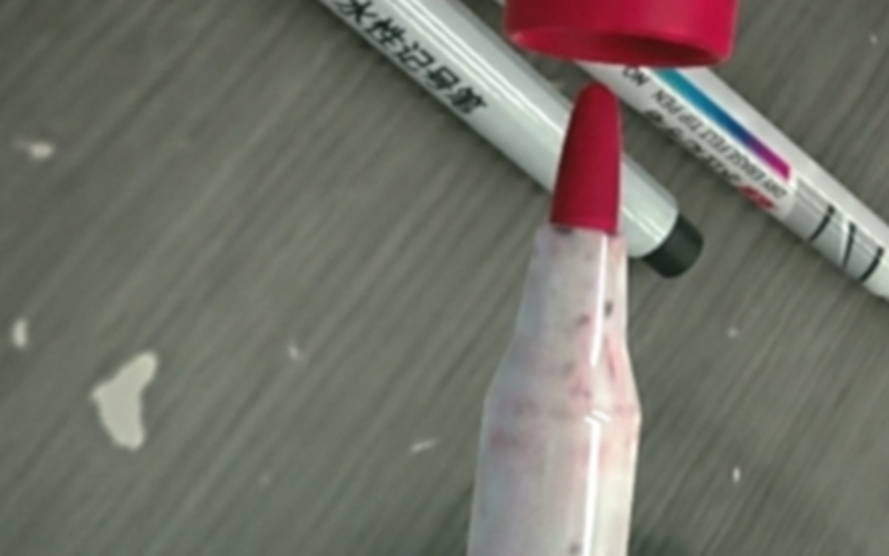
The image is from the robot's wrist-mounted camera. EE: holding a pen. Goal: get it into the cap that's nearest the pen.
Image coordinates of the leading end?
(598, 83)

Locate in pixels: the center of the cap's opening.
(616, 50)

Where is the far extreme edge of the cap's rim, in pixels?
(614, 63)

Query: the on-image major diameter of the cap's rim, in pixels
193 px

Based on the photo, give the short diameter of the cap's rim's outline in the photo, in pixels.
30 px

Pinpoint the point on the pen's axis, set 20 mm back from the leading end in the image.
(555, 480)

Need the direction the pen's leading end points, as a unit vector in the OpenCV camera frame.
[0.12, -0.98, -0.17]

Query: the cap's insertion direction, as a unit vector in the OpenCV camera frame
[0.10, -0.98, -0.17]

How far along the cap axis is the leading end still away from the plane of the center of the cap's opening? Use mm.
1.4 mm

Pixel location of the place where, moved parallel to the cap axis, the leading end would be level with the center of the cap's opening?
(601, 54)

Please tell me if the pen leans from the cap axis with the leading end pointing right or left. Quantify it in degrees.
Right, 1 deg

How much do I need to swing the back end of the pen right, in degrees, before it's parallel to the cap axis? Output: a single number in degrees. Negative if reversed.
1

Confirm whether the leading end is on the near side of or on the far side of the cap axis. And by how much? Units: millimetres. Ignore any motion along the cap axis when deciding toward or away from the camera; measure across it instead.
Far side, 1.9 mm

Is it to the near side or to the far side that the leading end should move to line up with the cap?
Near side

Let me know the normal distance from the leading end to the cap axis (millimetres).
2.0 mm

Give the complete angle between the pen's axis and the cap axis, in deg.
1 deg
